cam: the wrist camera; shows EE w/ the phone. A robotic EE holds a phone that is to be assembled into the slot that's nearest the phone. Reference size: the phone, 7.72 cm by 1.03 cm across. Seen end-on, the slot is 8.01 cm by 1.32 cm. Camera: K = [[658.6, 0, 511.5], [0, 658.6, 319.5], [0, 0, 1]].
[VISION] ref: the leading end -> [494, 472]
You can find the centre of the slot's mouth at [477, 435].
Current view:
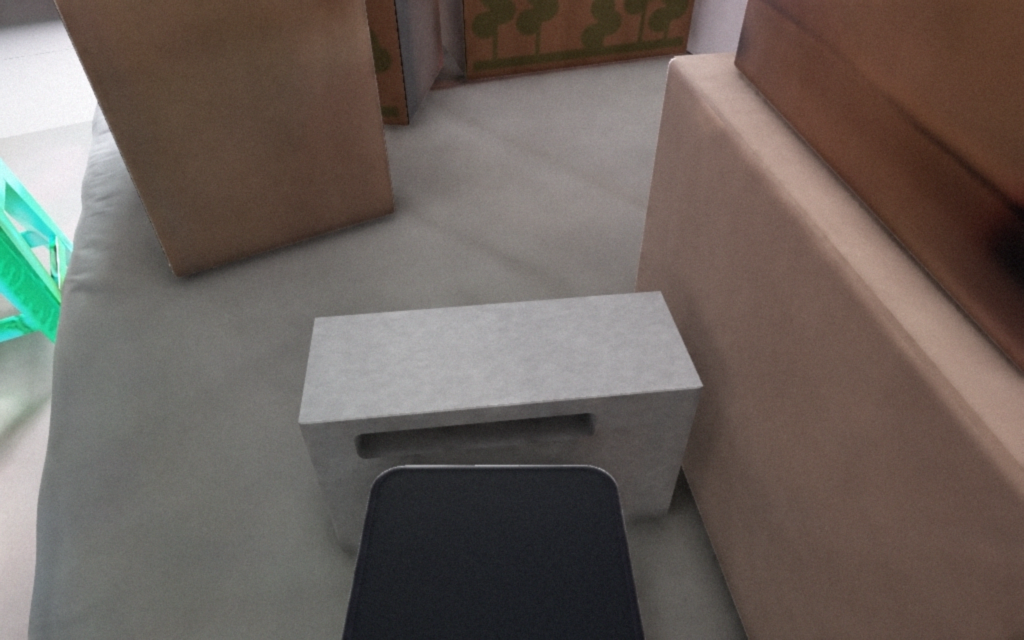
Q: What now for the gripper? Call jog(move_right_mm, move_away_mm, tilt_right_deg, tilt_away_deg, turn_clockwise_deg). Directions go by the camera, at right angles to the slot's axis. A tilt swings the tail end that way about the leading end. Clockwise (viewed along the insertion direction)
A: jog(-4.4, -4.2, 6, 5, -1)

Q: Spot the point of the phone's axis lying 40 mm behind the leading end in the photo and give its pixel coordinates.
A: [494, 587]

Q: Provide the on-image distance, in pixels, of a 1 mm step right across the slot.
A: 3.0

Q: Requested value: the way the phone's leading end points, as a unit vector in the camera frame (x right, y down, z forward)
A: [-0.02, -0.61, 0.80]

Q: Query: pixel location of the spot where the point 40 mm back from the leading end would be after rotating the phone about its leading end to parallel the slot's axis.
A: [508, 592]

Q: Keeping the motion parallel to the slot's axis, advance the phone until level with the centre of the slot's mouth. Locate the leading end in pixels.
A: [491, 442]
